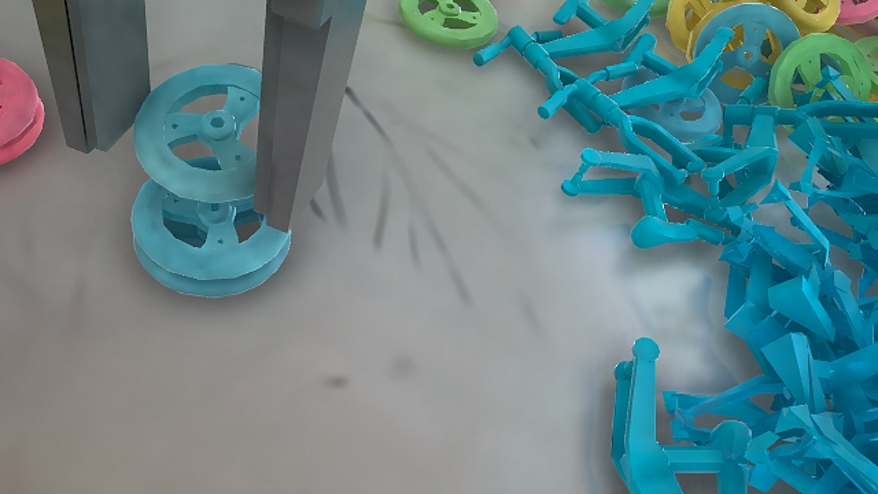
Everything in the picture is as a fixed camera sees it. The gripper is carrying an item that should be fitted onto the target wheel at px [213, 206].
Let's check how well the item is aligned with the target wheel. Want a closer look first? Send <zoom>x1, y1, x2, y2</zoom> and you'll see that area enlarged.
<zoom>20, 0, 330, 310</zoom>
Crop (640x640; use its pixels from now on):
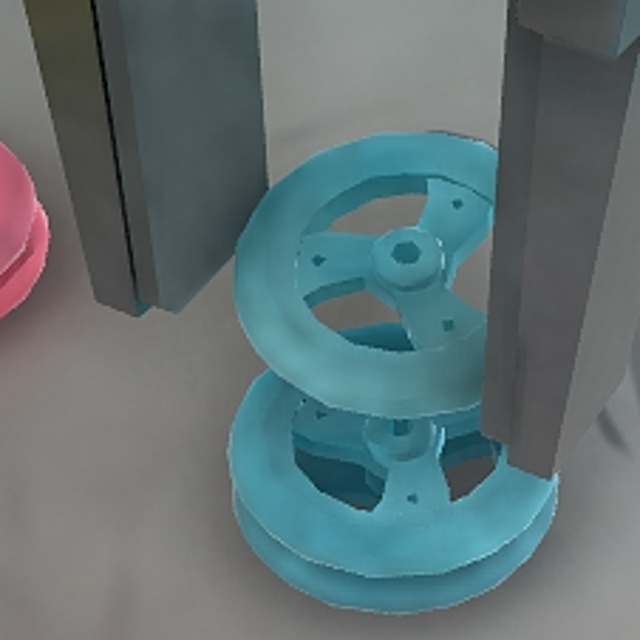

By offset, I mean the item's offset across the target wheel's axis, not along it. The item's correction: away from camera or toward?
Toward the camera.

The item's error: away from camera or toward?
Away from the camera.

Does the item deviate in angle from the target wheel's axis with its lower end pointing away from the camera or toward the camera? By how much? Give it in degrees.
away, 11°

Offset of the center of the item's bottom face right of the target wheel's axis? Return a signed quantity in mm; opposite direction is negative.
2.0

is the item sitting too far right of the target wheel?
yes

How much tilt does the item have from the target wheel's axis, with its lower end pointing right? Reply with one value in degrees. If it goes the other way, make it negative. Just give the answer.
7

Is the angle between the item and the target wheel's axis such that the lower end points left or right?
right

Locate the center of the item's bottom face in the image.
(414, 285)

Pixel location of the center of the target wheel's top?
(399, 425)

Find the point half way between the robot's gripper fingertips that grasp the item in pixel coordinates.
(368, 333)

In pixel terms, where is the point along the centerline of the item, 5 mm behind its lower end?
(406, 253)

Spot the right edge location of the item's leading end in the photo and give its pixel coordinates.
(578, 273)

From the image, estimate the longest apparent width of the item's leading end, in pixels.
334 px

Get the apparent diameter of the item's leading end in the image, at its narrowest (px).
266 px

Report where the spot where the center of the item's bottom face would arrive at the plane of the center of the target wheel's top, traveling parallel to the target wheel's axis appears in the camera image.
(418, 368)
